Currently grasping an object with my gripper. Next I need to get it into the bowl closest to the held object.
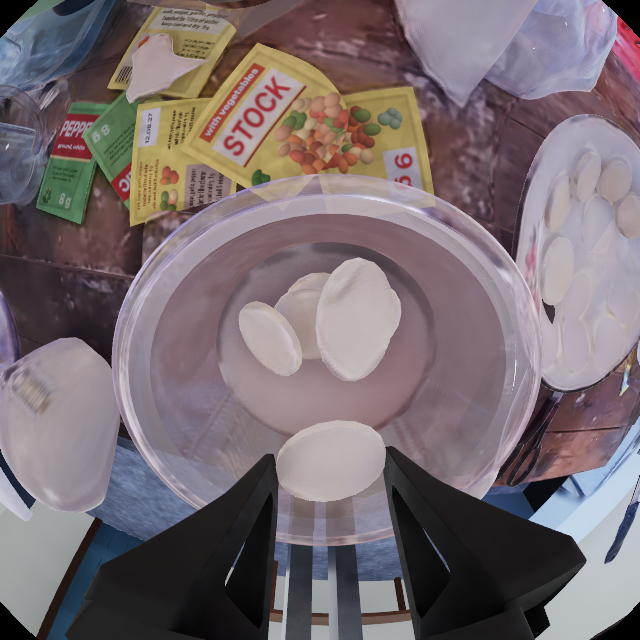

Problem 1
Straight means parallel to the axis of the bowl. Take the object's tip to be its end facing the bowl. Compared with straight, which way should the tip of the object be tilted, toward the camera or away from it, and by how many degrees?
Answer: Toward the camera, 4°

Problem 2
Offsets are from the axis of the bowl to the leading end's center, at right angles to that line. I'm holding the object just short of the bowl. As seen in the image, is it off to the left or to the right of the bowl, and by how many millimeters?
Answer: To the left, 1 mm

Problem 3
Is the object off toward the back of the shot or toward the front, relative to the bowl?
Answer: Toward the back
